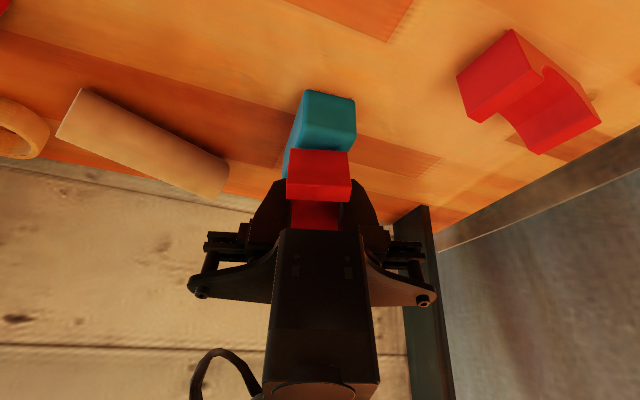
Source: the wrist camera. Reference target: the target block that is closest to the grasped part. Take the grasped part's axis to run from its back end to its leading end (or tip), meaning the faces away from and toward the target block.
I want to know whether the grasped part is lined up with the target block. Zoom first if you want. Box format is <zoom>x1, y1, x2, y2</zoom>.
<zoom>230, 90, 410, 270</zoom>
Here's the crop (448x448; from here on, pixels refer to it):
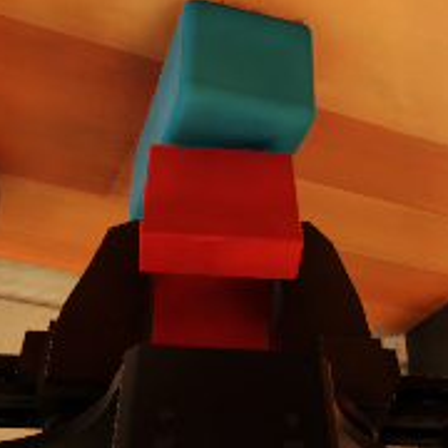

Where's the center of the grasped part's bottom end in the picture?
[211, 256]

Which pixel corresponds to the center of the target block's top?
[211, 190]

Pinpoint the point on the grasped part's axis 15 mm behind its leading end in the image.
[211, 302]

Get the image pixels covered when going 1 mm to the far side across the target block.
2.5

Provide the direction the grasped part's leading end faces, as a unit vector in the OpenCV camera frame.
[-0.01, -0.68, 0.73]

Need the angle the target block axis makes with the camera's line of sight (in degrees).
55

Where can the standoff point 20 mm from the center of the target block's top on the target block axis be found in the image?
[210, 265]

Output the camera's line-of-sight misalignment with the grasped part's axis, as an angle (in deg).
41

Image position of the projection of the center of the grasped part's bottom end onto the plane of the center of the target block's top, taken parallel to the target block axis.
[212, 205]

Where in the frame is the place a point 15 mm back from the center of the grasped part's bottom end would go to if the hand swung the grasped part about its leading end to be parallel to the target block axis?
[211, 314]

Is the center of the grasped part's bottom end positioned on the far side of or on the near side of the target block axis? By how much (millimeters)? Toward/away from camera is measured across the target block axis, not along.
6.0 mm to the far side

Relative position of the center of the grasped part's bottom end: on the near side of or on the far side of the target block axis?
Far side

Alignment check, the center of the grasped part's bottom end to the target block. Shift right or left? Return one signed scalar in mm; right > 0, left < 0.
-0.4

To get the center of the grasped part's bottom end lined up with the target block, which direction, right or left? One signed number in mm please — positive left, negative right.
+0.4

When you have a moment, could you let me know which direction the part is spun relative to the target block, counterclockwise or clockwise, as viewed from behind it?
Counterclockwise

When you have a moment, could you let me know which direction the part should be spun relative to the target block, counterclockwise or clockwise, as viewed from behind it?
Clockwise

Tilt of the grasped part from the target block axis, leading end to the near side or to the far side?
Far side

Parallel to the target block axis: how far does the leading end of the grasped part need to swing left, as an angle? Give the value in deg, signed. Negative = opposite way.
0
